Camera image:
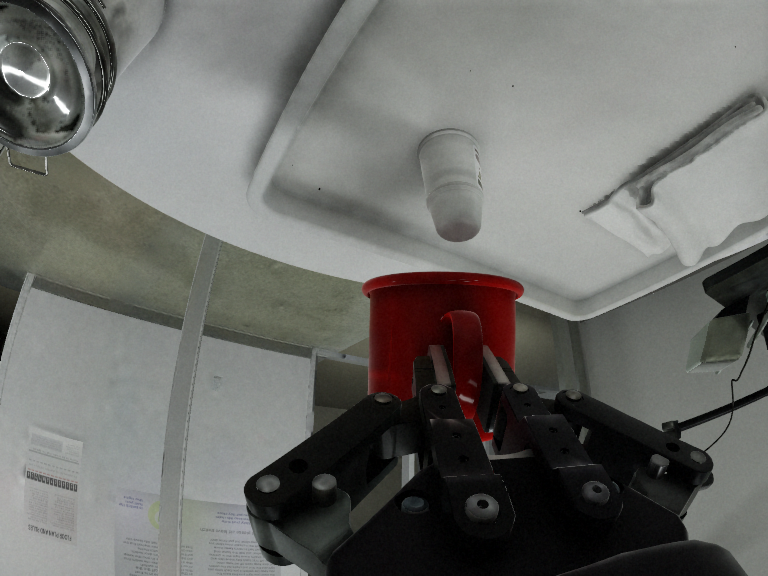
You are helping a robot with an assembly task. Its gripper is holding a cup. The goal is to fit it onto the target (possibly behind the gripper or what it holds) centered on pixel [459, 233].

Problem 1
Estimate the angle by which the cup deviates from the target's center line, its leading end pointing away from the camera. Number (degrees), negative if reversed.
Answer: -16
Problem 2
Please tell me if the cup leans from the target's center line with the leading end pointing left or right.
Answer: right
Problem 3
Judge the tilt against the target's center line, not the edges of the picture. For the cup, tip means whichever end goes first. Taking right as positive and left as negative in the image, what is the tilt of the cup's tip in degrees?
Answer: 4°
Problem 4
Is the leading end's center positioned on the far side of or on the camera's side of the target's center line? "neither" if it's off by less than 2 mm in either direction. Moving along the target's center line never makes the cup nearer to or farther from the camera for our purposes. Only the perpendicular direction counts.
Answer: neither
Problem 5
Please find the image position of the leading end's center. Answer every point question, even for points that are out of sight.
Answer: (442, 286)
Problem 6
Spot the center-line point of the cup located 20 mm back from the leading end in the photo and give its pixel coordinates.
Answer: (442, 322)
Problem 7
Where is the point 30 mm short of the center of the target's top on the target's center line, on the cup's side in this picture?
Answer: (463, 276)
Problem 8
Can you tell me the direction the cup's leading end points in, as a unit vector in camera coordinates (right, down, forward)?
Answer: [0.03, -0.98, 0.17]
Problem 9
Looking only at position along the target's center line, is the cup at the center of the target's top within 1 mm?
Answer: no
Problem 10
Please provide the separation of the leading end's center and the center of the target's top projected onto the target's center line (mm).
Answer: 35
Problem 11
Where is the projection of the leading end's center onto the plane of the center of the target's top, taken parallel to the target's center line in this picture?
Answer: (439, 235)
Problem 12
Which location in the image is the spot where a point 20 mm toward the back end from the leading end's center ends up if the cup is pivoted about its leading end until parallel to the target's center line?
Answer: (444, 319)
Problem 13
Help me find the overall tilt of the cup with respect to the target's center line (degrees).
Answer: 17
